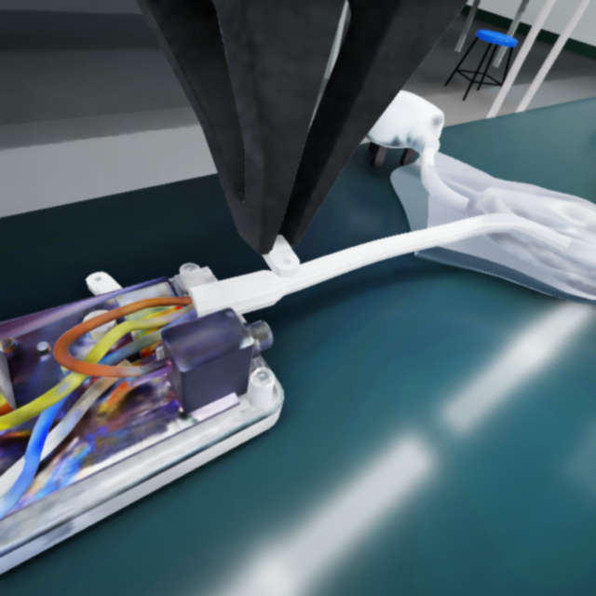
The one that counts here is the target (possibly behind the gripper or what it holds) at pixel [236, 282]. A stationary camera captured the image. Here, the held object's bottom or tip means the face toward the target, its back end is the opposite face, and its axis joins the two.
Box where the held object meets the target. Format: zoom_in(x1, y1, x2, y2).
zoom_in(90, 130, 350, 390)
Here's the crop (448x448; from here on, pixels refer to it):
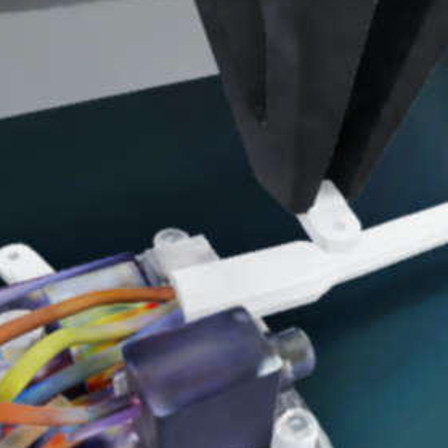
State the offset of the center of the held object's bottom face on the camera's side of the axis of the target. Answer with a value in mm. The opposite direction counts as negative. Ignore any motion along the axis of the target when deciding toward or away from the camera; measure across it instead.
-4
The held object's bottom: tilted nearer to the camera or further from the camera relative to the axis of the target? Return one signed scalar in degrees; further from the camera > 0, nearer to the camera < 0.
1.0
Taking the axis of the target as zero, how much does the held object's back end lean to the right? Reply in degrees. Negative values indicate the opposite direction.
0.7
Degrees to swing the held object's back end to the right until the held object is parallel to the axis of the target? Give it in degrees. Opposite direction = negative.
-0.7
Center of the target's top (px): [252, 262]
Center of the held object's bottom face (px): [317, 212]
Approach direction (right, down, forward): [-0.16, 0.69, 0.71]
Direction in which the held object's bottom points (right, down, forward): [-0.17, 0.68, 0.72]
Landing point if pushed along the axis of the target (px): [311, 255]
